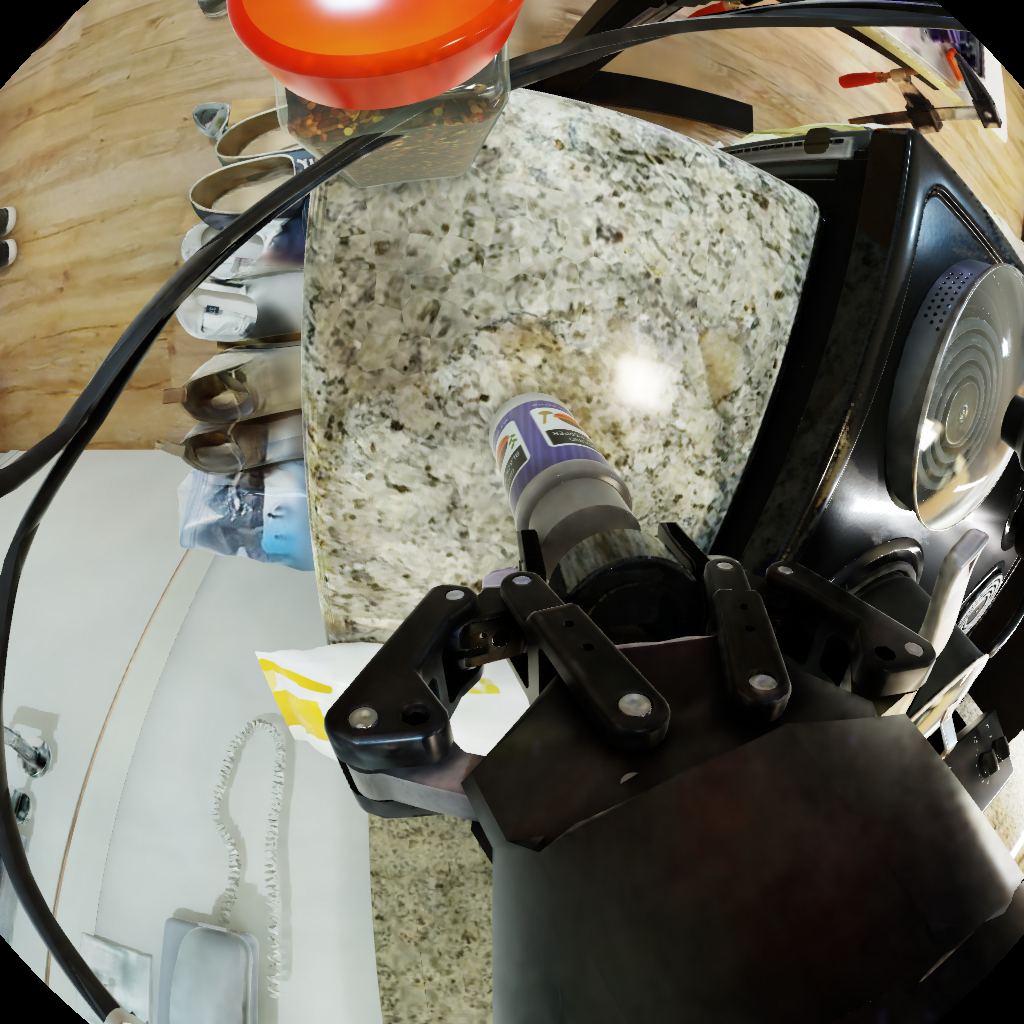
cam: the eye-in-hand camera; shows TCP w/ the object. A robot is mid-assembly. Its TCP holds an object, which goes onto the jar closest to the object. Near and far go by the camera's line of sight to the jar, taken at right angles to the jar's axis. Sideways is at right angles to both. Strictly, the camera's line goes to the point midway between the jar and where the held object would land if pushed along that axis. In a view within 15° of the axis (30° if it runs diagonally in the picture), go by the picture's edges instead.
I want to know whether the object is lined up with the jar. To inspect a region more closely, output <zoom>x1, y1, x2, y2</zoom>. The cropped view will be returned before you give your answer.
<zoom>460, 440, 740, 720</zoom>
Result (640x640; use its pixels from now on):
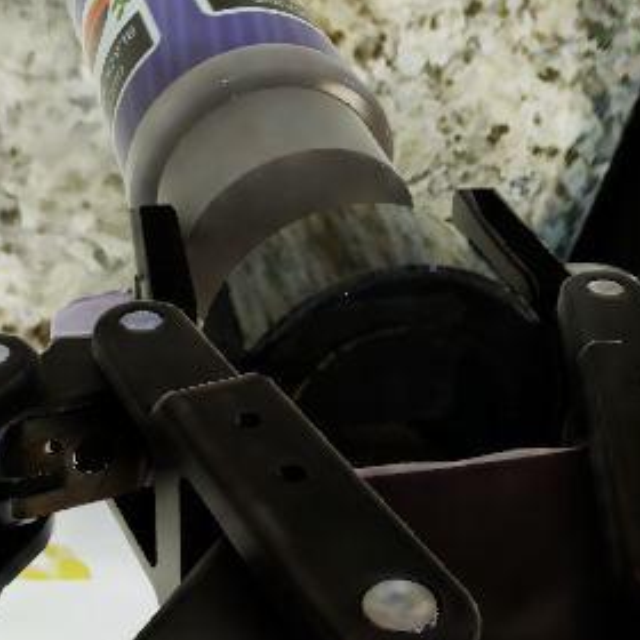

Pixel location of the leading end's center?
[355, 352]

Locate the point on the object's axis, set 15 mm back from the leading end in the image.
[383, 408]

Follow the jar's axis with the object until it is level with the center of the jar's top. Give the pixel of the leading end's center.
[306, 252]

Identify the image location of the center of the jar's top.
[302, 254]

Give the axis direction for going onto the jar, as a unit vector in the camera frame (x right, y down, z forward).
[-0.17, -0.54, 0.82]

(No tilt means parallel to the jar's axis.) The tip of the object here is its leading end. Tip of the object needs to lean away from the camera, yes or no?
No

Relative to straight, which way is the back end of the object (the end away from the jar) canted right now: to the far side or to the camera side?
Camera side

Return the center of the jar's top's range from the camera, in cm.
16.4 cm

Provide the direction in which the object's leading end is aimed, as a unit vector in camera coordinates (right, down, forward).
[-0.04, -0.31, 0.95]
